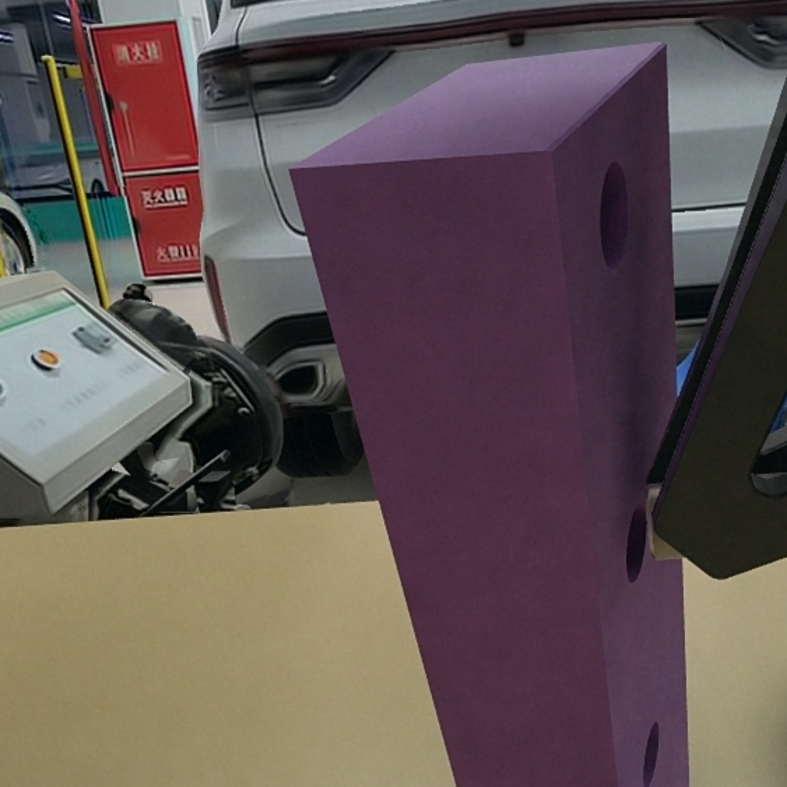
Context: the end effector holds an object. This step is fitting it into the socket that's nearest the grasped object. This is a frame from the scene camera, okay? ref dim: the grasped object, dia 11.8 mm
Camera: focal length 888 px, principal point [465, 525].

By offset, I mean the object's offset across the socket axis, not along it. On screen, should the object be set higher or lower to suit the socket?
lower
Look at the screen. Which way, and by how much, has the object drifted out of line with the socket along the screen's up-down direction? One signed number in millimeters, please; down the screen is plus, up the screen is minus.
-3.5 mm
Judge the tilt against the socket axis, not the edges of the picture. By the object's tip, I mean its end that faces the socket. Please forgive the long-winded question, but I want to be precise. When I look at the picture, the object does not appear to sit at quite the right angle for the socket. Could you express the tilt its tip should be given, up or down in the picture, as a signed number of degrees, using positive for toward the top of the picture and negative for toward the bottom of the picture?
+10.5°
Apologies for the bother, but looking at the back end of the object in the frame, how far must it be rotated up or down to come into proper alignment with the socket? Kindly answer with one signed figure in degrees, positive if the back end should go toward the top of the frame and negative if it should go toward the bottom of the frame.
-10.5°
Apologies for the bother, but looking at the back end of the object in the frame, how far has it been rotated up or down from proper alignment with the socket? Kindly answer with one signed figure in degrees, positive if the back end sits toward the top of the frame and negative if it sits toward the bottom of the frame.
+10.5°
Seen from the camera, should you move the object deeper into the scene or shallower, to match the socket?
Deeper
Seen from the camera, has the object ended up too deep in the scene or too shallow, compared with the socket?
Too shallow
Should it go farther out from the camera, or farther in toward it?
Farther out from the camera, 6.8 mm.
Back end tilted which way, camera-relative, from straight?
Away from the camera.
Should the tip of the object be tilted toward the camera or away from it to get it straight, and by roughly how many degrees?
Away from the camera, 9.6°
